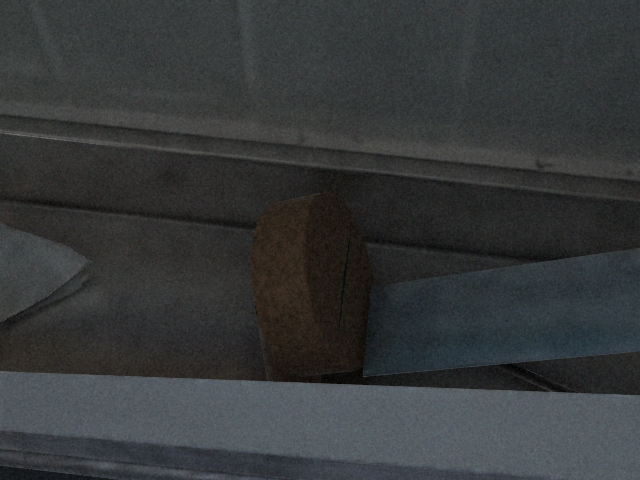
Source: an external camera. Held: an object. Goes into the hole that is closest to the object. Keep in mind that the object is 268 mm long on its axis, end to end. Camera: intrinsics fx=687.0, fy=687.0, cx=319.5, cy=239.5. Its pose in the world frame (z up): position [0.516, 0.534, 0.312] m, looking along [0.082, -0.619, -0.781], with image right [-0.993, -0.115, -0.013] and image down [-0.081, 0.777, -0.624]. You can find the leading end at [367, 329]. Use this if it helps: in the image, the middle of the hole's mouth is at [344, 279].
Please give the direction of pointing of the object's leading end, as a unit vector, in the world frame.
[0.93, 0.00, -0.38]

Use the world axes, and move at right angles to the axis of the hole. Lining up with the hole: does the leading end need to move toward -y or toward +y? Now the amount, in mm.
-y, 8.6 mm

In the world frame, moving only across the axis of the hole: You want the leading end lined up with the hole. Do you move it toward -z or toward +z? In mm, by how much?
+z, 26.6 mm

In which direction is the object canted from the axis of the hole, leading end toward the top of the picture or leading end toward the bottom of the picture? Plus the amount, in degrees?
Up, 1 degree

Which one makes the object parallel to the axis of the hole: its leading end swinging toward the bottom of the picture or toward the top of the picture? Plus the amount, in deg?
Down, 1 degree

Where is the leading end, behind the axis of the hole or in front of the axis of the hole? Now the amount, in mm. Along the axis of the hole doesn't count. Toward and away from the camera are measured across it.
Behind, 18.5 mm

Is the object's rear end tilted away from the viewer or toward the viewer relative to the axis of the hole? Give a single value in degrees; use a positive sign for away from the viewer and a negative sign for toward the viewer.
+1

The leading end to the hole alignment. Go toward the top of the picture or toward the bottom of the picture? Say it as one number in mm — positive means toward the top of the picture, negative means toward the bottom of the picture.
+24.0

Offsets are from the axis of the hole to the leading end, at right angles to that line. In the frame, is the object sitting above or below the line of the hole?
Below

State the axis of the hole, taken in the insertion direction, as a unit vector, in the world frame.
[0.92, 0.00, -0.40]

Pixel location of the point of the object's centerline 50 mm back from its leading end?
[473, 316]

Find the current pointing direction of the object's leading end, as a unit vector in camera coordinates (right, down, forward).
[-0.91, 0.16, 0.37]

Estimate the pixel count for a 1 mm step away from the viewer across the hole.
0.8

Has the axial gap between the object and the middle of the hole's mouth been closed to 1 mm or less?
Yes

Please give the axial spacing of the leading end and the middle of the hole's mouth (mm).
0.4 mm

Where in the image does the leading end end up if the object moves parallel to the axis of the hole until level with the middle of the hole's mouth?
[366, 329]

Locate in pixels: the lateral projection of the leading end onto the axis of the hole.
[345, 279]

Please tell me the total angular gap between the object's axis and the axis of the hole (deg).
1 degree
